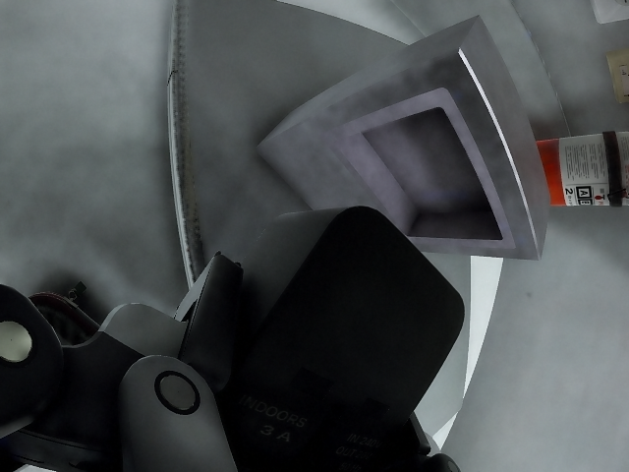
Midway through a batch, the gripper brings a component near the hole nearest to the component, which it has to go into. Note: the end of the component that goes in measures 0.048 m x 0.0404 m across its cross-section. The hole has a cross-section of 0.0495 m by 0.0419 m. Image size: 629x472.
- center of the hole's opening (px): [421, 188]
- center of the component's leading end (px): [377, 252]
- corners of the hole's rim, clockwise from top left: [332, 141], [441, 106], [504, 240], [406, 236]
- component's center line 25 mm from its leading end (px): [327, 331]
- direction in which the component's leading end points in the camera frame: [0.55, -0.80, 0.22]
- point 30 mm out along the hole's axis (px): [378, 267]
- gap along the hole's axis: 27 mm
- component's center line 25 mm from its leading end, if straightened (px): [328, 331]
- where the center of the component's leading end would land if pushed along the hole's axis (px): [414, 184]
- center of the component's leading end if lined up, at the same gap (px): [384, 257]
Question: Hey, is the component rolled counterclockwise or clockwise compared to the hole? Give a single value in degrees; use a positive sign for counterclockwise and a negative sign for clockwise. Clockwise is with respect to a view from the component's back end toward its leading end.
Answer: 7
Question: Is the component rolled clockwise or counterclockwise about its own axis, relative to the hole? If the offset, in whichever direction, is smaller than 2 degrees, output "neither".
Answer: counterclockwise
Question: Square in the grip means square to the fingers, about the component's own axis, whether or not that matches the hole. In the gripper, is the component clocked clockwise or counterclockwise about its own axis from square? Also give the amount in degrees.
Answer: 1 degree clockwise
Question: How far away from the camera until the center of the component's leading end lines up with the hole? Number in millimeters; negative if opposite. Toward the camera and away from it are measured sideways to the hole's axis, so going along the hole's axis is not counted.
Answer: 0
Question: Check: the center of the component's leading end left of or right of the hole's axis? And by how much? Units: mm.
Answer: 2 mm left
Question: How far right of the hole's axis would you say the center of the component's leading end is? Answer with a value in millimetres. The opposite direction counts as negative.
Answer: -2
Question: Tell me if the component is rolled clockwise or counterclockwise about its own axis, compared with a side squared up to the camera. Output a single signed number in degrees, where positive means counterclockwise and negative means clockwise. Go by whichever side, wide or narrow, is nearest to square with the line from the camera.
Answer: -34
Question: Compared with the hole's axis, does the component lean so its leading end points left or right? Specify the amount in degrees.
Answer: 1 degree right
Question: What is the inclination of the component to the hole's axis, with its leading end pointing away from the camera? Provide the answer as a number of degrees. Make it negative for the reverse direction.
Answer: -7
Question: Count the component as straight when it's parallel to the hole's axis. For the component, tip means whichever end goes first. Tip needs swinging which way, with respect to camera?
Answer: Away from the camera.
